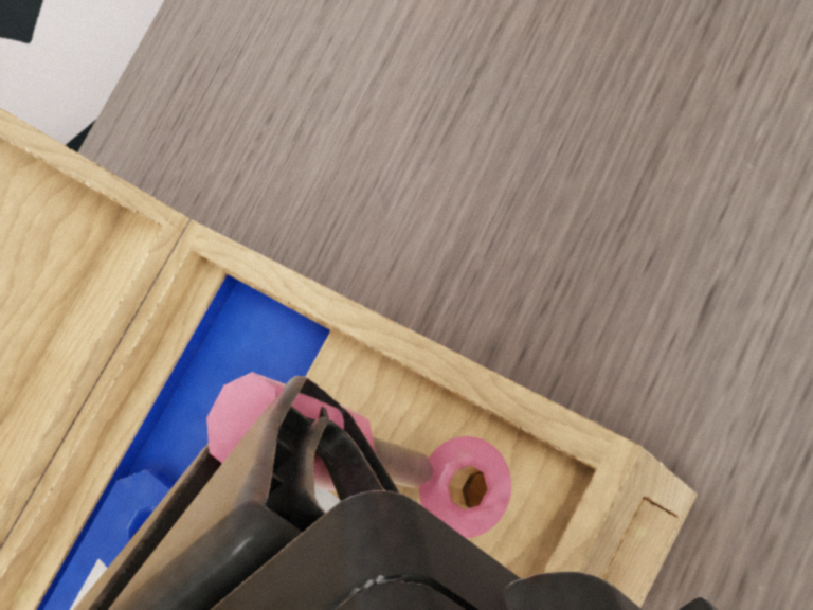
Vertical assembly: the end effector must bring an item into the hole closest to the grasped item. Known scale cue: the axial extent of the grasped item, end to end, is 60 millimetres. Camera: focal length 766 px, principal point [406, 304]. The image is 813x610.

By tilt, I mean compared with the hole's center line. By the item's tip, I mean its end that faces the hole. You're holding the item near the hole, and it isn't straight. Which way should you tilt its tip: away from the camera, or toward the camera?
away
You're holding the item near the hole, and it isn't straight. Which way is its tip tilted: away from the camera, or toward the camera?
toward
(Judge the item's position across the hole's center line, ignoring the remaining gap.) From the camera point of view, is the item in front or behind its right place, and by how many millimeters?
Behind, 9.8 mm
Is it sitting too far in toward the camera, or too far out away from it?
Too far out away from it
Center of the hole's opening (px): [464, 486]
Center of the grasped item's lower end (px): [423, 471]
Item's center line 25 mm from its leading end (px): [361, 454]
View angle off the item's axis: 31°
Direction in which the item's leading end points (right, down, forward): [0.51, 0.31, 0.80]
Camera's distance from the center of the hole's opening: 17.4 cm
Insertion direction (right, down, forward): [0.45, 0.32, 0.83]
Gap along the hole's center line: 1.4 mm
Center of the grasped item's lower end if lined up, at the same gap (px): [461, 485]
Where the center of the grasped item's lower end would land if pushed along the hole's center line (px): [426, 472]
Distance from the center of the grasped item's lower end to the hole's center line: 9.8 mm
